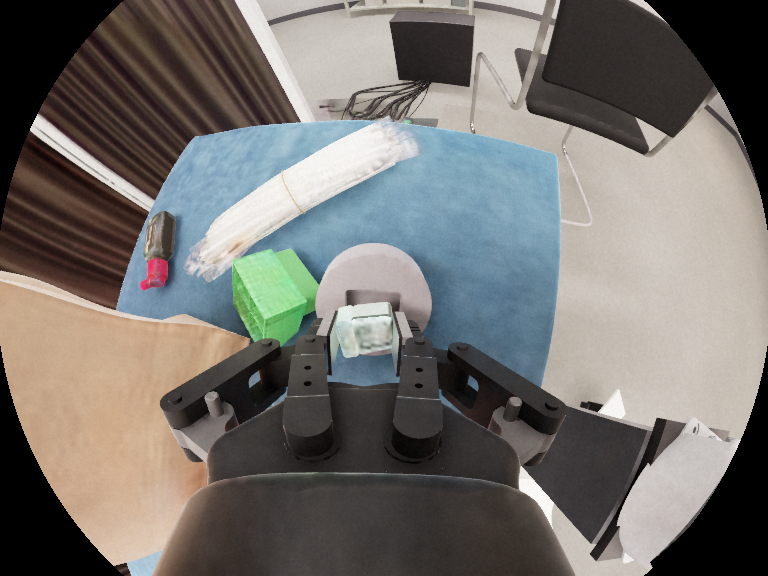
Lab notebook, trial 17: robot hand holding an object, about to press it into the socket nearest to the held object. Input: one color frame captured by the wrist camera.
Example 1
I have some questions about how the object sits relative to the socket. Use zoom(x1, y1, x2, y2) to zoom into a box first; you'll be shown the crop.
zoom(310, 240, 420, 350)
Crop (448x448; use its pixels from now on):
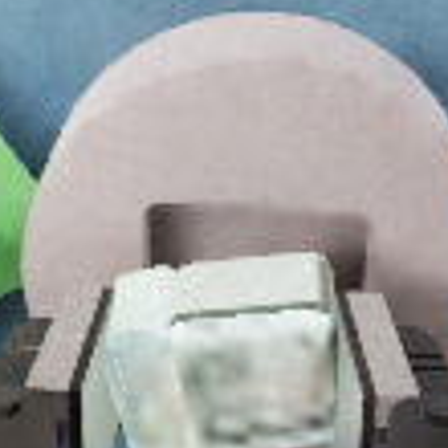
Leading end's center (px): (231, 327)
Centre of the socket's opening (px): (259, 286)
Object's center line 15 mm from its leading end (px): (231, 377)
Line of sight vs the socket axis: 29.8°
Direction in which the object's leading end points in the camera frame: [-0.05, -0.36, 0.93]
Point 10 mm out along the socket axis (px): (260, 318)
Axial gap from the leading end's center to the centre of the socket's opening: 12.5 mm
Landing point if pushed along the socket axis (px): (232, 286)
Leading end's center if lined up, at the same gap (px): (260, 326)
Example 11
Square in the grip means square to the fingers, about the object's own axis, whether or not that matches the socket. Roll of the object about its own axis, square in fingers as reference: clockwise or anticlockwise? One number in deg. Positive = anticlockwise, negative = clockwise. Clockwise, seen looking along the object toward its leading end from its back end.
+12.1
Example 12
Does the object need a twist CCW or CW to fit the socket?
It needs an 11.3° twist CW.
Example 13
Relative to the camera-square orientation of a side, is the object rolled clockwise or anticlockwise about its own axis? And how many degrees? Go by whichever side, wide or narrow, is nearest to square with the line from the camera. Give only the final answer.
11.4° anticlockwise
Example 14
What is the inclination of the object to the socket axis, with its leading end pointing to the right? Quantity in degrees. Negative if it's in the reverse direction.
-0.5
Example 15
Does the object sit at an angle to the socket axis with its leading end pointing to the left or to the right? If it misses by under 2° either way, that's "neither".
neither
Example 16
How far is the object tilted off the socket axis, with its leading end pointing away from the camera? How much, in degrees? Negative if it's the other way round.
+3.9
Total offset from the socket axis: 4.4 mm
